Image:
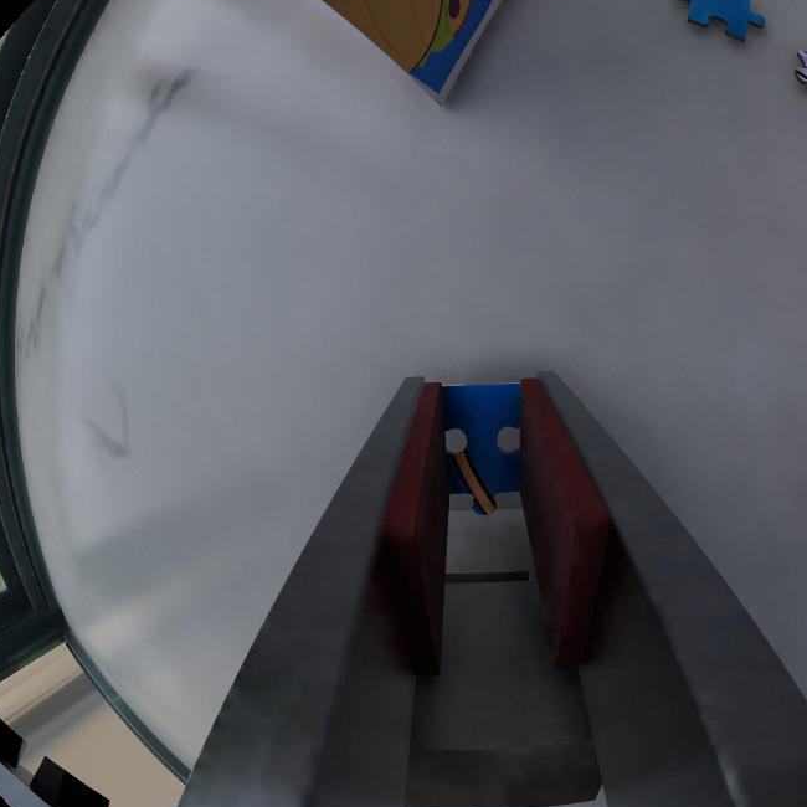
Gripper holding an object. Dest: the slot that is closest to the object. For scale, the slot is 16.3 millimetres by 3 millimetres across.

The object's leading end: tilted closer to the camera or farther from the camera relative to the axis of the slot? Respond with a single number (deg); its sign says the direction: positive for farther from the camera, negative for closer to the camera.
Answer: 0.4
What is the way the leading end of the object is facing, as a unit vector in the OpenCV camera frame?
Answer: [0.05, 0.97, 0.22]
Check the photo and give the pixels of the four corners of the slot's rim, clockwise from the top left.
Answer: (438, 573), (529, 571), (531, 580), (437, 583)
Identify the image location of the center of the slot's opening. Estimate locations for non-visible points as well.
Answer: (484, 577)
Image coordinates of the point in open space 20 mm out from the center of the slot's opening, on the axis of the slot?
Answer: (483, 472)
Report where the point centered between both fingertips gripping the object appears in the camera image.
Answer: (482, 439)
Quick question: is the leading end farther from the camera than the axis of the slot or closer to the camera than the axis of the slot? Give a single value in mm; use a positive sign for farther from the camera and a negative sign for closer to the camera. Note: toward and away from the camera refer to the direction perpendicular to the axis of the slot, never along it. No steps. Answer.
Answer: 10.7
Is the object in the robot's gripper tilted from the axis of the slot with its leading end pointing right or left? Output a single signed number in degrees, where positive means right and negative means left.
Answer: 1.5
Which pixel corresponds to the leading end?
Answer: (484, 513)
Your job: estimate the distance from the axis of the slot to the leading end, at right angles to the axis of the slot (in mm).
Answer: 10.7 mm
